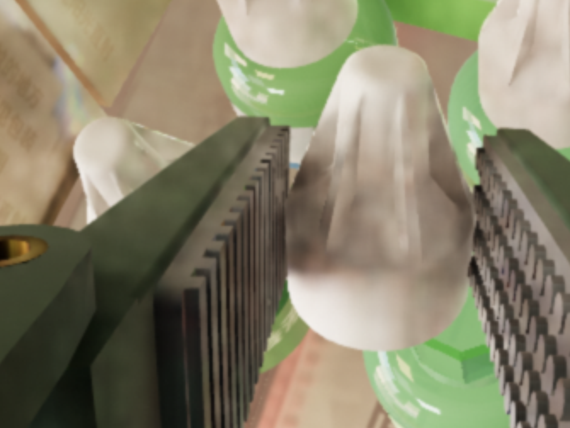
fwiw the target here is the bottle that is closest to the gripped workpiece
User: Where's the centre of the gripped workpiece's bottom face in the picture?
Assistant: [378, 279]
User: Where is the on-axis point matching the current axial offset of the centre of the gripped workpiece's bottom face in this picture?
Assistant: [464, 279]
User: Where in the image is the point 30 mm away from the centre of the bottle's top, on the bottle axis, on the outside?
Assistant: [457, 216]
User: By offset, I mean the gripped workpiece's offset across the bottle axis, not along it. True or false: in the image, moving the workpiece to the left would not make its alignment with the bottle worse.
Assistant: False
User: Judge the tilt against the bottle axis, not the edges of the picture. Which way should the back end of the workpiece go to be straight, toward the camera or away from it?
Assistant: Toward the camera, by 20°.
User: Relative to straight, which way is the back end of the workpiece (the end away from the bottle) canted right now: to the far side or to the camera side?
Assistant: Far side
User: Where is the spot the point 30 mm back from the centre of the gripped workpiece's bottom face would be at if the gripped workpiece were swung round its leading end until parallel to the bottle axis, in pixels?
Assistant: [346, 195]
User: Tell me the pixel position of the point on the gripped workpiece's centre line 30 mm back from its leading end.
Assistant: [383, 122]
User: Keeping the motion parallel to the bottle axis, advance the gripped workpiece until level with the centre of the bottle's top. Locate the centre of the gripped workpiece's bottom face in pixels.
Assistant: [383, 293]
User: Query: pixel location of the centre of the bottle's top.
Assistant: [465, 293]
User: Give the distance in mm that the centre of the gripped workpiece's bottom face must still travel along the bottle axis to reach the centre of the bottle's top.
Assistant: 7 mm
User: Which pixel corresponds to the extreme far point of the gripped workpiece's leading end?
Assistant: [359, 216]
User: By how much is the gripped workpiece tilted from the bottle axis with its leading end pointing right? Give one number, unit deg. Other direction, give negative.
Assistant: -12
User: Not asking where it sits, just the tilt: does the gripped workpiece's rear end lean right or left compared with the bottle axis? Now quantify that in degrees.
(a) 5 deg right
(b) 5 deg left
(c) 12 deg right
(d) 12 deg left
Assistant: c
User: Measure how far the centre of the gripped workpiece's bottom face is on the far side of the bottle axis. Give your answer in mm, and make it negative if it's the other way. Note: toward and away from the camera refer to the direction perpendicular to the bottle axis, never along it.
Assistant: 3
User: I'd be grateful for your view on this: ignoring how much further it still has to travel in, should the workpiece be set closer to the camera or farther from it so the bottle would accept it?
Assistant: closer
